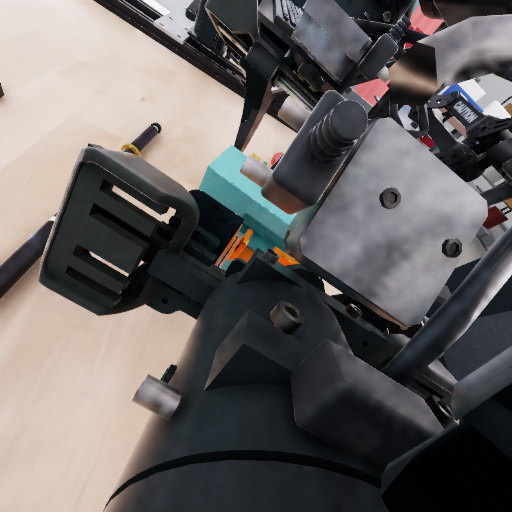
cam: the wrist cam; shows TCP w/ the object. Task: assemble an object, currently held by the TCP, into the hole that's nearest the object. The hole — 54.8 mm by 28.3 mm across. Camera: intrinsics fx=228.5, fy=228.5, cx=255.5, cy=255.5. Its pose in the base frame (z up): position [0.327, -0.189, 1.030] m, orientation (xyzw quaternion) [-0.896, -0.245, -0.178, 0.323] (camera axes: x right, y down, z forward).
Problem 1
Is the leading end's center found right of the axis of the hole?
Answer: Yes

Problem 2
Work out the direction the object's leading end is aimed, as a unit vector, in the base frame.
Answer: [-0.01, 1.00, -0.01]

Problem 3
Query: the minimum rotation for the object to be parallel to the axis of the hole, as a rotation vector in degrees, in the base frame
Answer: [0, 0, 0]

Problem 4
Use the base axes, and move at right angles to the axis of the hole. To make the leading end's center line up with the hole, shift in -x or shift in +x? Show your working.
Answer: Move right ≈ -5.9 mm, along [0.97, 0.00, 0.25]
Move away from the camera ≈ -7.5 mm, along [0.25, 0.00, -0.97]
x: -5.9 × 0.97 + -7.5 × 0.25 = -7.6 mm
=> -x

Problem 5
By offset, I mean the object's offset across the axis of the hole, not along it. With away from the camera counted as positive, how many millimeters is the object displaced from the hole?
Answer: 7.5 mm

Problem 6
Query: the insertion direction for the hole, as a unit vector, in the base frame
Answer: [0.00, 1.00, 0.00]

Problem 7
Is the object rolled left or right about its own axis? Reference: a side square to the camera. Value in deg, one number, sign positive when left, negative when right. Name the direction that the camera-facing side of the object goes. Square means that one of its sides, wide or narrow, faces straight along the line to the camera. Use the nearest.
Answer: -16

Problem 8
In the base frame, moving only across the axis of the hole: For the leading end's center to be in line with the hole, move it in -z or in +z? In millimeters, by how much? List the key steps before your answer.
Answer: Move right ≈ -5.9 mm, along [0.97, 0.00, 0.25]
Move away from the camera ≈ -7.5 mm, along [0.25, 0.00, -0.97]
z: -5.9 × 0.25 + -7.5 × -0.97 = 5.8 mm
=> +z, 5.8 mm
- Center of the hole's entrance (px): [265, 242]
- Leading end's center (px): [268, 253]
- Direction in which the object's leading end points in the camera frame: [0.32, -0.67, 0.67]
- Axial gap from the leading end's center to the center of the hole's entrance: 3.0 mm
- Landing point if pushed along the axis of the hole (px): [269, 251]
